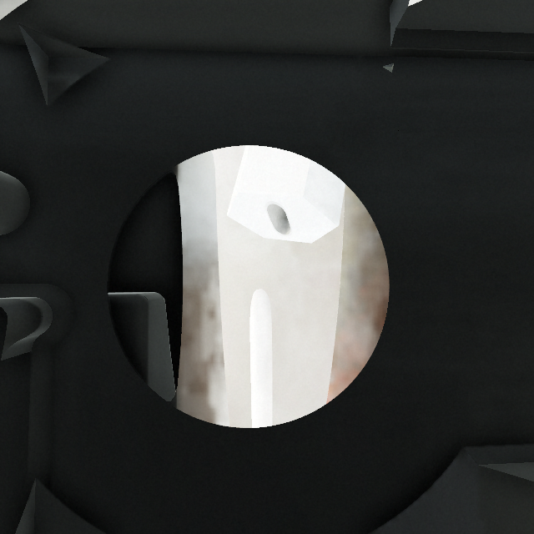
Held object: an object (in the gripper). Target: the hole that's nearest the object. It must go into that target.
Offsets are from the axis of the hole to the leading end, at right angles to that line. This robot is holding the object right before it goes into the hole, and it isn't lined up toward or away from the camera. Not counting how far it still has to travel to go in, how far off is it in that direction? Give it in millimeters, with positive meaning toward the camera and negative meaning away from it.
-22.4 mm
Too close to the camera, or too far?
Too far.
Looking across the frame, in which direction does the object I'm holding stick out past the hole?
To the left.
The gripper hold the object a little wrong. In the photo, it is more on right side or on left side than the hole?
Left side
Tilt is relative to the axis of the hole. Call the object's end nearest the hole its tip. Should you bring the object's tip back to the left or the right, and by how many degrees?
The right, 13°
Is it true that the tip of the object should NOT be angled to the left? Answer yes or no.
yes
